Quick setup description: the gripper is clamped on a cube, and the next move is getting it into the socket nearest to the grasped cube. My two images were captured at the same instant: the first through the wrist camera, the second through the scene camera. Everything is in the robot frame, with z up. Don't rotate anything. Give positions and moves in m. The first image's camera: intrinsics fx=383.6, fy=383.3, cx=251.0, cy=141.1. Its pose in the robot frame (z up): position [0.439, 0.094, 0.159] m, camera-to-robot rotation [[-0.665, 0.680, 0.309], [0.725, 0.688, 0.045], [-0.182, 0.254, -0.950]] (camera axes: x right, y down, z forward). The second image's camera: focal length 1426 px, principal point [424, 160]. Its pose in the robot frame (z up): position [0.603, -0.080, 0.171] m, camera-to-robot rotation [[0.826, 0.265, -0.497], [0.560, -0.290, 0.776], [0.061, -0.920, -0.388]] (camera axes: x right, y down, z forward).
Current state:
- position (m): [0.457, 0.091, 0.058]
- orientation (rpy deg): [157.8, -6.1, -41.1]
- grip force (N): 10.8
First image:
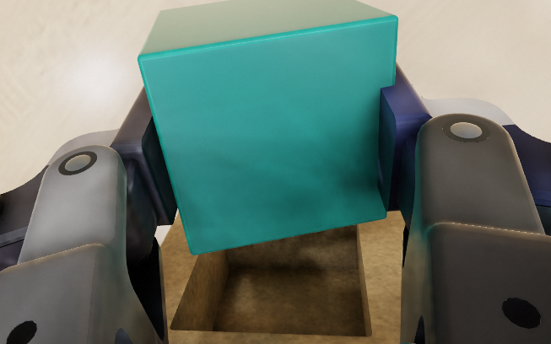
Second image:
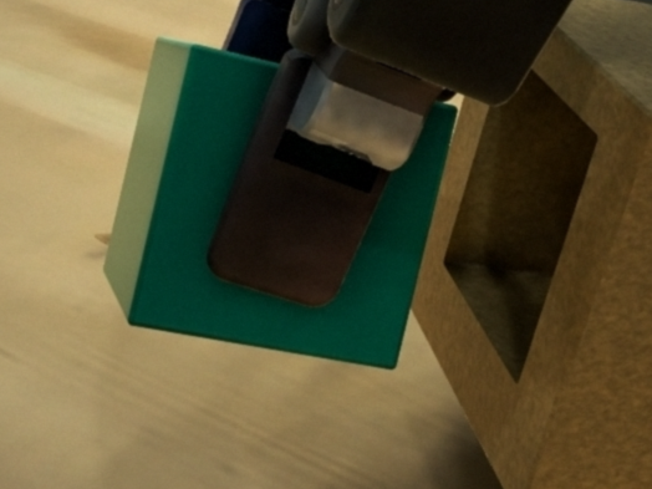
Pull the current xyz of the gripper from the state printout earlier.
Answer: [0.457, 0.091, 0.058]
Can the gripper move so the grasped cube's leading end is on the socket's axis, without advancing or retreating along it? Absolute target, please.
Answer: [0.459, 0.091, 0.064]
